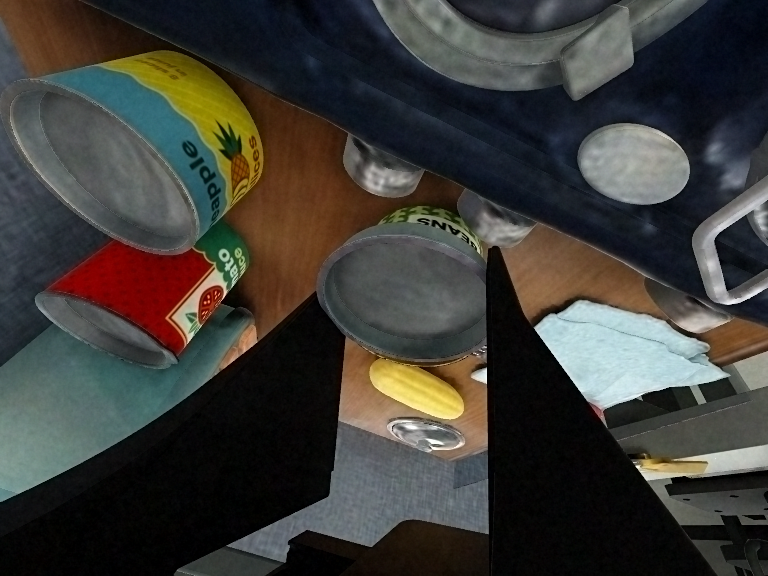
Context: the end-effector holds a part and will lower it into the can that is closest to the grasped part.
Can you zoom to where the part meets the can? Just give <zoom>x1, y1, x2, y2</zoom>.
<zoom>220, 0, 670, 450</zoom>
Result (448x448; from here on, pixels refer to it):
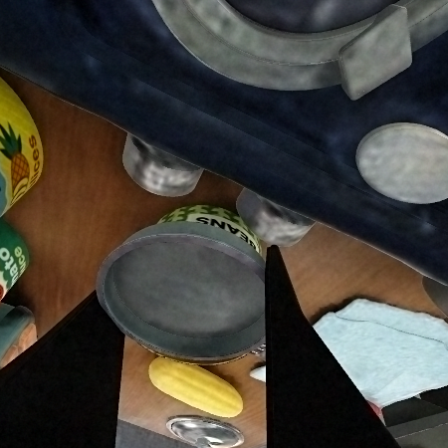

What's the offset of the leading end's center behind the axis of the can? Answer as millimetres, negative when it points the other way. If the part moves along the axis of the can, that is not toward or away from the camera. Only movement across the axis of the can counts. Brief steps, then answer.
Leading end at (188, 288), can at (187, 328)
Gap along the axis ≈ 2.8 mm
Pushed straight in, it lands at (189, 283)
Its miss has a component of 44.8 px toward the viewer
Scale that way ≈ 1.54 px/mm
Offset = 44.8 / 1.54 = 29.1 mm
Answer: -29.1

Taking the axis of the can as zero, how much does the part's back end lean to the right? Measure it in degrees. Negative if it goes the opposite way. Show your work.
Leading end at (188, 288)
10 mm back along its center line: (184, 308)
If it were straight, that would be at (184, 308)
The difference has a component of 0.0 px to the left
At about 2.88 px/mm, that's 0.0 / 2.88 = 0.0 mm
Its back end leans asin(0.0 / 10) = 0° that way
Answer: 0

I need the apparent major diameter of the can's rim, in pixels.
137 px

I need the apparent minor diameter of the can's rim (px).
80 px

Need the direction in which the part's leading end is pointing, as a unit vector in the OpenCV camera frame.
[0.21, -0.71, 0.67]
